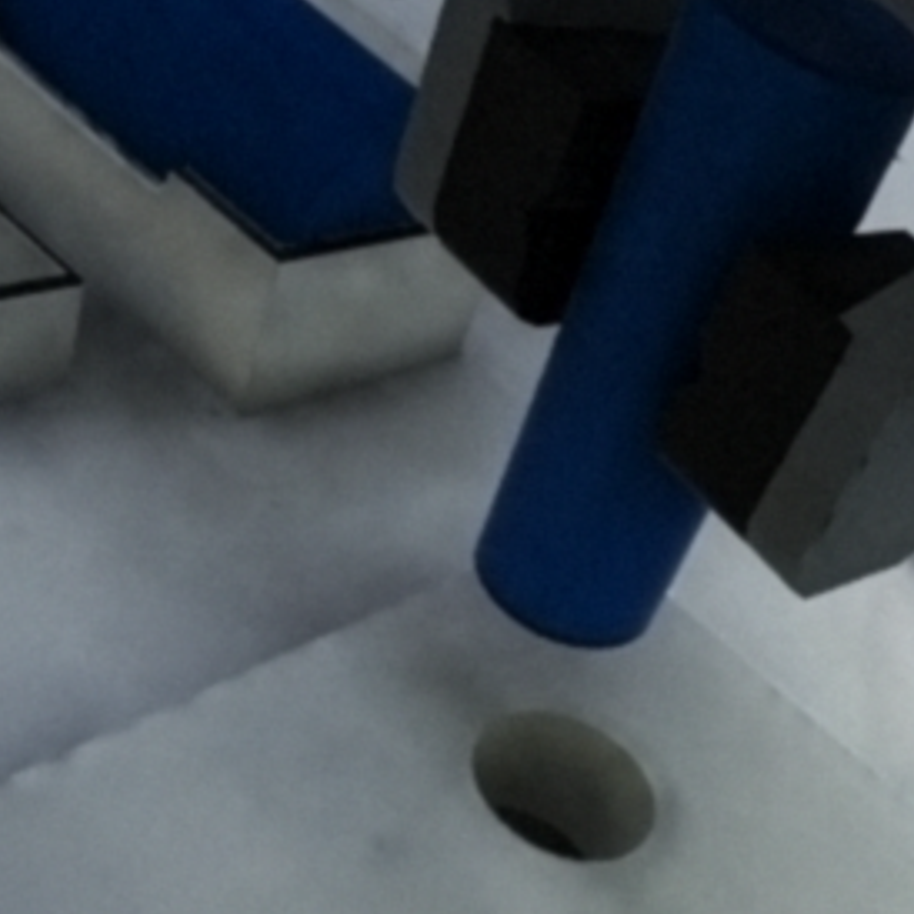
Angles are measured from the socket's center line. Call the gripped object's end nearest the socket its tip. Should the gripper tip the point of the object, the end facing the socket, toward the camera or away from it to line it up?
Toward the camera

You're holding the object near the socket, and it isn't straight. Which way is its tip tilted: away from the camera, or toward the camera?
away

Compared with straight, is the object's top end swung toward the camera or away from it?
The top end is swung toward the camera.

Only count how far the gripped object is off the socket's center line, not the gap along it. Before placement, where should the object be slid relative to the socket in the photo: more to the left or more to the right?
It should be slid more to the right.

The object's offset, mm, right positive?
-8 mm

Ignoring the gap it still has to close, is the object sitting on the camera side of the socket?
No

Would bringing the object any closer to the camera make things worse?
No

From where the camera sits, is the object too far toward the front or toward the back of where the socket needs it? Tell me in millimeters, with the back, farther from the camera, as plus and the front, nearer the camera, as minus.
+8 mm
